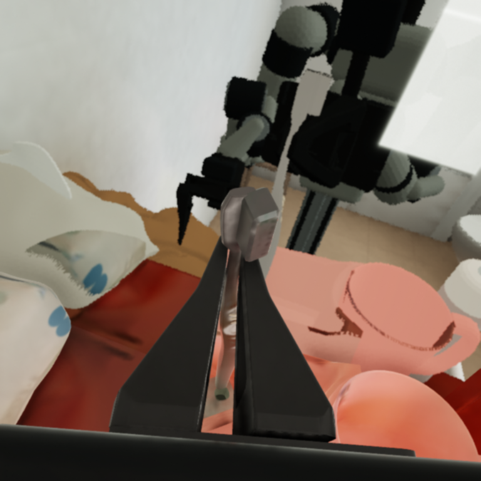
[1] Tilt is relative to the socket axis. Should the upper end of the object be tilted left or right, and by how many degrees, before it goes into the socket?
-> Right, 2 degrees

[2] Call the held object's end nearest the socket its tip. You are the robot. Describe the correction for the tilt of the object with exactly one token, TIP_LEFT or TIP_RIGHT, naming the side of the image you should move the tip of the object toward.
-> TIP_LEFT

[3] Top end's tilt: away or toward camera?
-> toward

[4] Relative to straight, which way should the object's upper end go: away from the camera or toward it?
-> Its upper end should go away from the camera.

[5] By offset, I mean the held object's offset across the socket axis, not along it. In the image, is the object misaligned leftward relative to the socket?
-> Yes

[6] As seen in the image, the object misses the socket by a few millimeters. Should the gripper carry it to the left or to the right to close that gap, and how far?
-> To the right, 2.8 mm

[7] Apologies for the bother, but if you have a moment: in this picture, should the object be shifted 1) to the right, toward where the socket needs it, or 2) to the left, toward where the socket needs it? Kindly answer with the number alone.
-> 1

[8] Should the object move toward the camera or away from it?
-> toward
